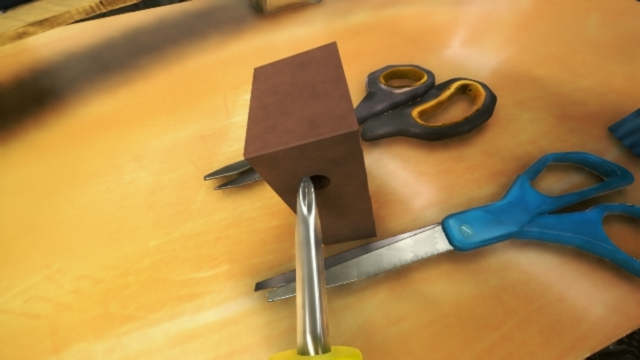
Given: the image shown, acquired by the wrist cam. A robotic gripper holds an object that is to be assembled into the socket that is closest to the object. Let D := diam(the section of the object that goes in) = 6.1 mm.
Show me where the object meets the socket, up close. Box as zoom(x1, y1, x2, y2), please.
zoom(190, 100, 380, 290)
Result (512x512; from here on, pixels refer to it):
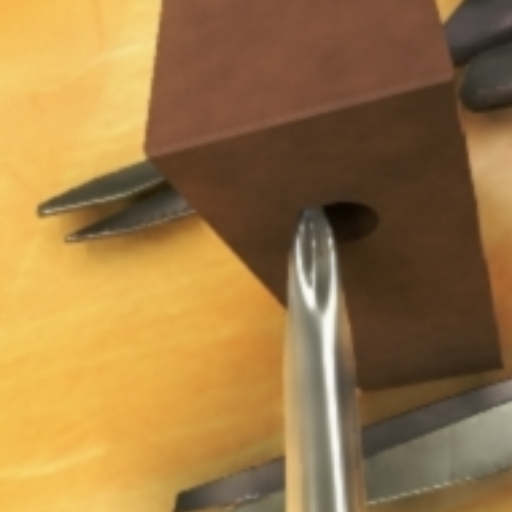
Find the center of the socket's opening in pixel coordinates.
(341, 223)
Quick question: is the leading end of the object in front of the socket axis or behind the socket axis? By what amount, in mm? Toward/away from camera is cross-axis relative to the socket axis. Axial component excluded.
In front, 3.9 mm
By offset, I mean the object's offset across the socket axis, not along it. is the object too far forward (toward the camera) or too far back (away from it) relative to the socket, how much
too far forward, 3.9 mm
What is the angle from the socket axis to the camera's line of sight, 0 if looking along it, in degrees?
58°
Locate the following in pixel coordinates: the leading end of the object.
(312, 213)
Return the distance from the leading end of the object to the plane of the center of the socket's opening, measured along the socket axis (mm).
0.9 mm
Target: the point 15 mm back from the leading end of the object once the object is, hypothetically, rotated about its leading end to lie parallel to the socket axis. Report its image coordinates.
(322, 361)
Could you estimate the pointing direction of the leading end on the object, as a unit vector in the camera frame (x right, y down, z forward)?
[-0.07, -0.87, 0.49]
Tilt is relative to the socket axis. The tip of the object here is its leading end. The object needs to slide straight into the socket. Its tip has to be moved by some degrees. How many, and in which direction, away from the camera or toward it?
3 degrees, away from the camera.
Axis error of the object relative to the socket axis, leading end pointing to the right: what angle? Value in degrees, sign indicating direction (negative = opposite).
1
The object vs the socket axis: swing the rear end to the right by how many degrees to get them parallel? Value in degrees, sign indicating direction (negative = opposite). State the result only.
1
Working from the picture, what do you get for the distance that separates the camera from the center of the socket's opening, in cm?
6.3 cm
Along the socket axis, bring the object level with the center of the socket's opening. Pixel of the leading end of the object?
(311, 205)
